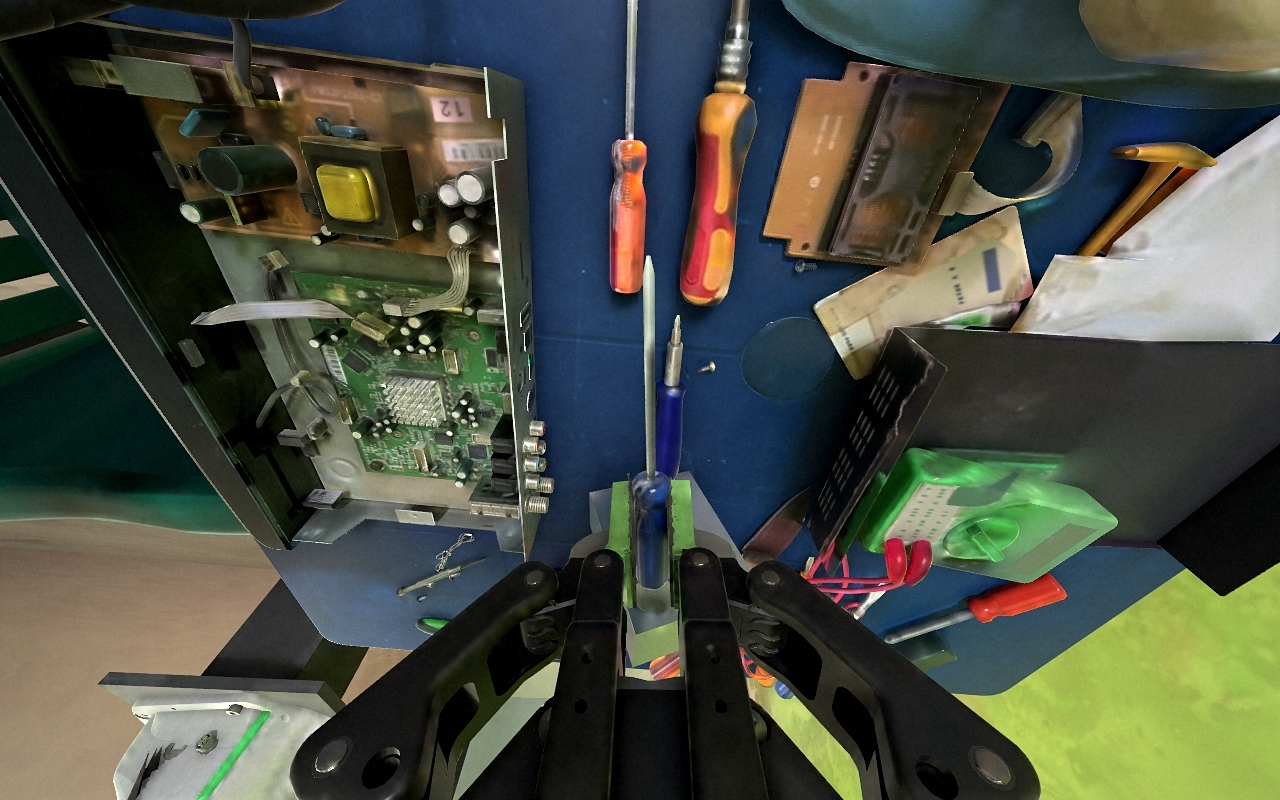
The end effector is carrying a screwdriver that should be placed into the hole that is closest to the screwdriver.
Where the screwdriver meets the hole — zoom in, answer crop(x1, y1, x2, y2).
crop(550, 480, 740, 670)
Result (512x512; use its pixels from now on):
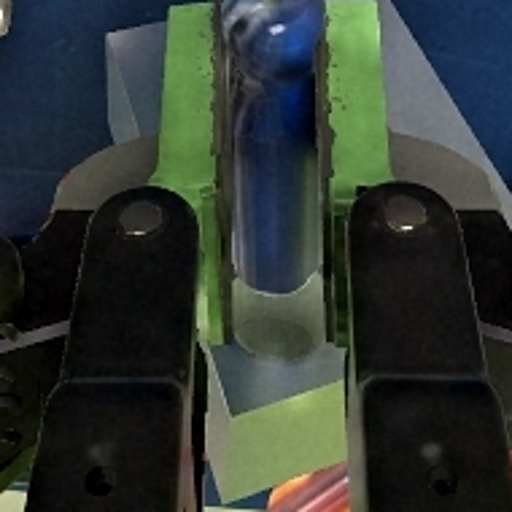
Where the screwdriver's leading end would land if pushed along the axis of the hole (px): (268, 321)
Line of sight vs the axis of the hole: 30°
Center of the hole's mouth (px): (279, 306)
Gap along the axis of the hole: 0.018 m
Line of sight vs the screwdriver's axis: 33°
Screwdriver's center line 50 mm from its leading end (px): (273, 48)
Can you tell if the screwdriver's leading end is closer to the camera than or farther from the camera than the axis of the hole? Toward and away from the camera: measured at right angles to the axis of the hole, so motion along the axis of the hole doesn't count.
Closer
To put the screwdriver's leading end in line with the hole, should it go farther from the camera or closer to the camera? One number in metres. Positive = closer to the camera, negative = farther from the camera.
-0.003
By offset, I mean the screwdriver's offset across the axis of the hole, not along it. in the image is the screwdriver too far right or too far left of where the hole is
too far left
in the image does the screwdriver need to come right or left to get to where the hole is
right
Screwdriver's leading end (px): (275, 261)
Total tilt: 5°
